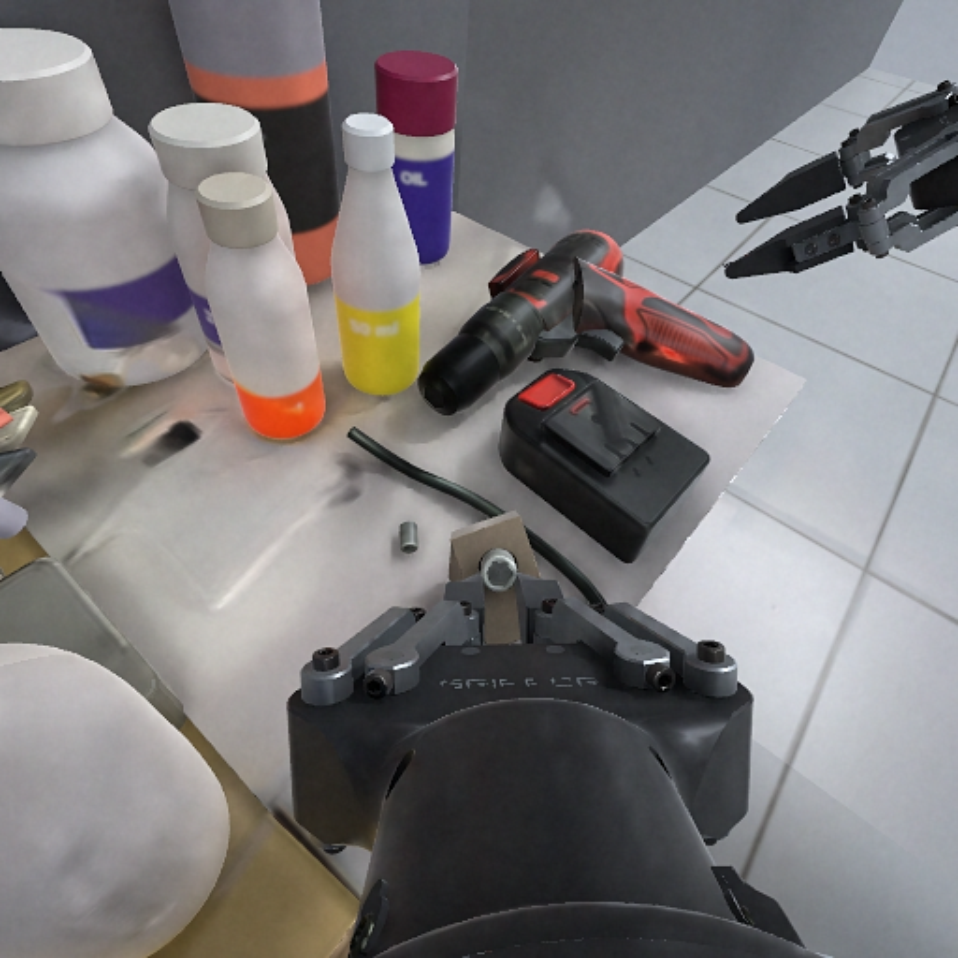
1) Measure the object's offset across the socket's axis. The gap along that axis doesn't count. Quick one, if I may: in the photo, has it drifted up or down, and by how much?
Up, 1.5 mm
